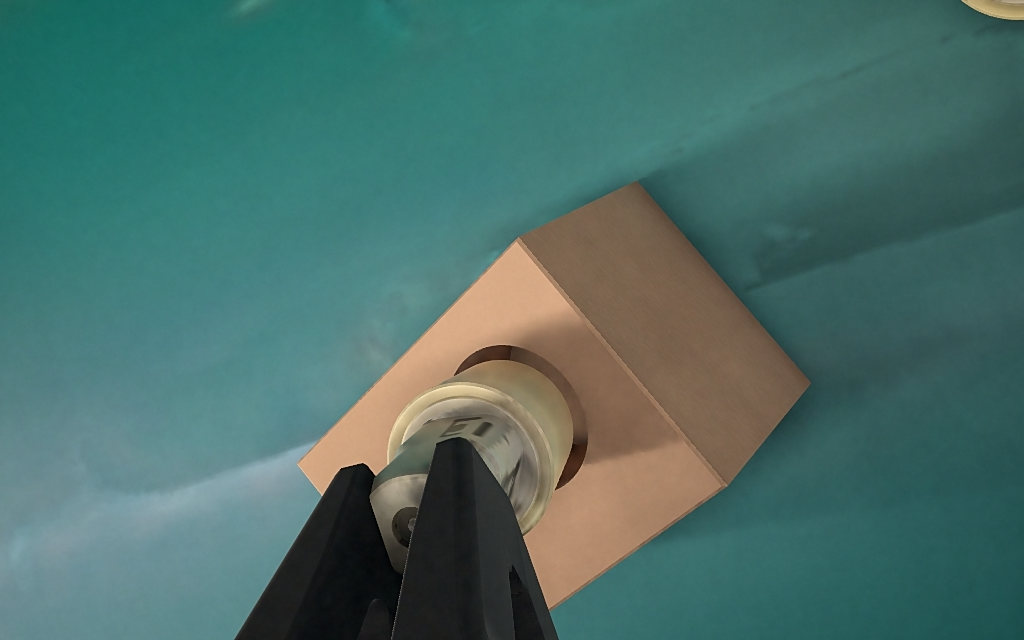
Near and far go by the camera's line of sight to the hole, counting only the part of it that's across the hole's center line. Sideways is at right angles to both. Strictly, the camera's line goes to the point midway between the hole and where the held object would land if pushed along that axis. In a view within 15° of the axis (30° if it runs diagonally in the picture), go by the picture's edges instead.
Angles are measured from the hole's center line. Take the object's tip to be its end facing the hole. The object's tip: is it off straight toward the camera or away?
Away, by 16°.

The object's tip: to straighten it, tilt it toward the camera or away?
Toward, by 16°.

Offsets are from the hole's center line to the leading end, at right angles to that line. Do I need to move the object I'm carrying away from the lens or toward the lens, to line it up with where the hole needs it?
I need to move it away from the lens.
